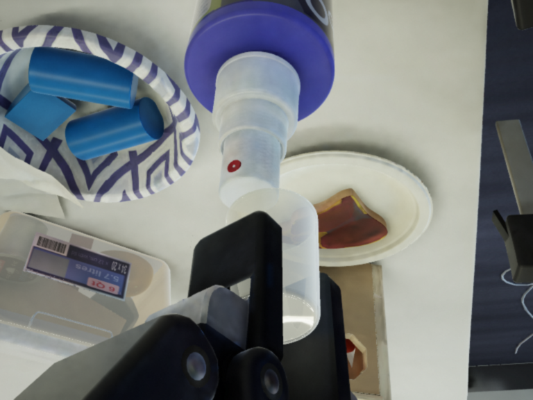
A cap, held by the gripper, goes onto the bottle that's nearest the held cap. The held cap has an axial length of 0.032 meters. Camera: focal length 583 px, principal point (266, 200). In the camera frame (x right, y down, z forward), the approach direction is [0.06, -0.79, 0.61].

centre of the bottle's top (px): (248, 196)
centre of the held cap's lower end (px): (271, 221)
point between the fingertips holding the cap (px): (271, 261)
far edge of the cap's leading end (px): (269, 253)
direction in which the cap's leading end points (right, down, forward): [0.00, -0.68, 0.74]
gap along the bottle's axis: 1.16 cm
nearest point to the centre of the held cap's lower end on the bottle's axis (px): (245, 230)
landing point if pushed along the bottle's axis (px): (273, 187)
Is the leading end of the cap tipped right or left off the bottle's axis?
left
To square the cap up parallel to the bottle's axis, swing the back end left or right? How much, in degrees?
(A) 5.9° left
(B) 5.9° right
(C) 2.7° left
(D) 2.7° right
C
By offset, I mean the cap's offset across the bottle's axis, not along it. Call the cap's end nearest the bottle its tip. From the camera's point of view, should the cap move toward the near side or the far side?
Toward the far side.
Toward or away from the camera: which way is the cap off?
Toward the camera
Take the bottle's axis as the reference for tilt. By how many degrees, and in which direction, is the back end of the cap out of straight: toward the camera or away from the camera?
9.9°, toward the camera
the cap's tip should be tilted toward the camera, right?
yes
